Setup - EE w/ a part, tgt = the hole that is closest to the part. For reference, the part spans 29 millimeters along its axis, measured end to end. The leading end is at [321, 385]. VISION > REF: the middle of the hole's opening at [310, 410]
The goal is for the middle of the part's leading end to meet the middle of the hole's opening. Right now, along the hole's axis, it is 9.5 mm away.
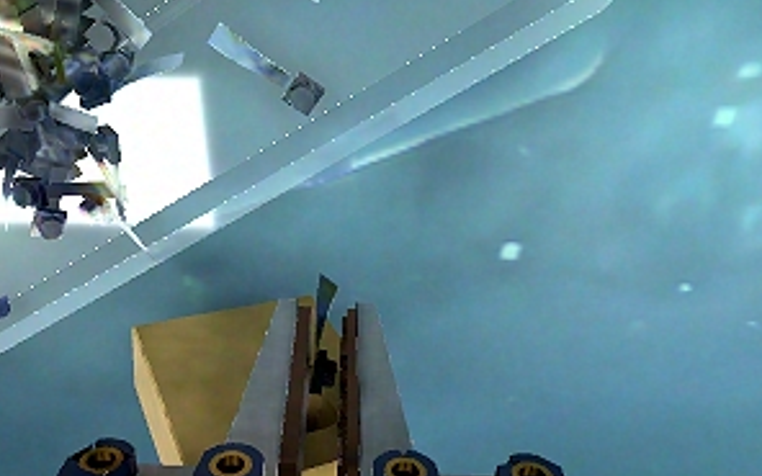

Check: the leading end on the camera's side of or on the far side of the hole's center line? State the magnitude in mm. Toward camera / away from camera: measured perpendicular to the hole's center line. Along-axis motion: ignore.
0.9 mm to the camera's side
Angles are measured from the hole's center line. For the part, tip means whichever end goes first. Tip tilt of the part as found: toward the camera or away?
As found, the tip is tilted 3° toward the camera.
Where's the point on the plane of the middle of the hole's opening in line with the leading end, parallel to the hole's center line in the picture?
[316, 414]
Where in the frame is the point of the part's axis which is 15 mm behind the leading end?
[329, 333]
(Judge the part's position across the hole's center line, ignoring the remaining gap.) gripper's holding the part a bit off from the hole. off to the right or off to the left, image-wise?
to the right
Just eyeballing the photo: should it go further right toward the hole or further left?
It should go further left.
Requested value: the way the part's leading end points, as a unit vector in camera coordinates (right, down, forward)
[-0.15, 0.84, 0.52]
